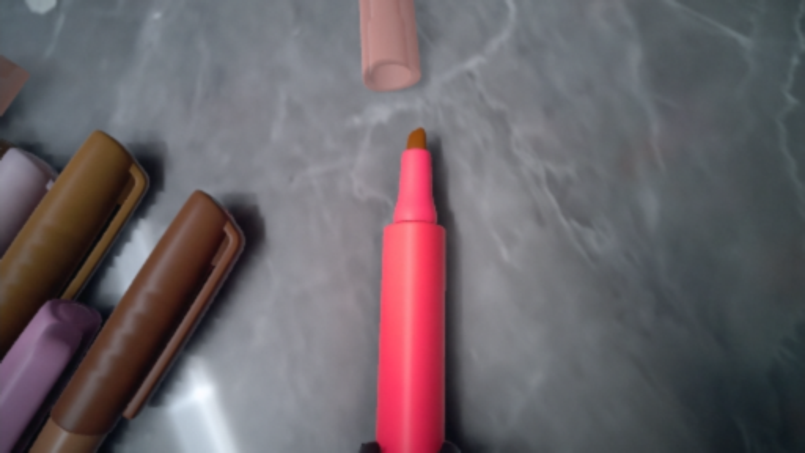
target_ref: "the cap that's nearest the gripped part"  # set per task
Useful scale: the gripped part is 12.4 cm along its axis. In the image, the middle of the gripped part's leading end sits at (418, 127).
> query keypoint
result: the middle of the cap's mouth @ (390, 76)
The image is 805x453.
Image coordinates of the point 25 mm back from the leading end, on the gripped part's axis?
(416, 222)
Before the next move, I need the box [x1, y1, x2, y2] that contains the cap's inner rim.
[370, 65, 410, 87]
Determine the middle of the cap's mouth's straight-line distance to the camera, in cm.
11.7 cm
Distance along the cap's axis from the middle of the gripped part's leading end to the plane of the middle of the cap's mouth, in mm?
14.9 mm
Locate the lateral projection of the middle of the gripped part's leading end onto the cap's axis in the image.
(393, 128)
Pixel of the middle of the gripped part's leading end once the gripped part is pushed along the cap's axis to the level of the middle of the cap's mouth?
(414, 75)
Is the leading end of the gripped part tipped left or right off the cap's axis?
right
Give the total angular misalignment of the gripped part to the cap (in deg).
6
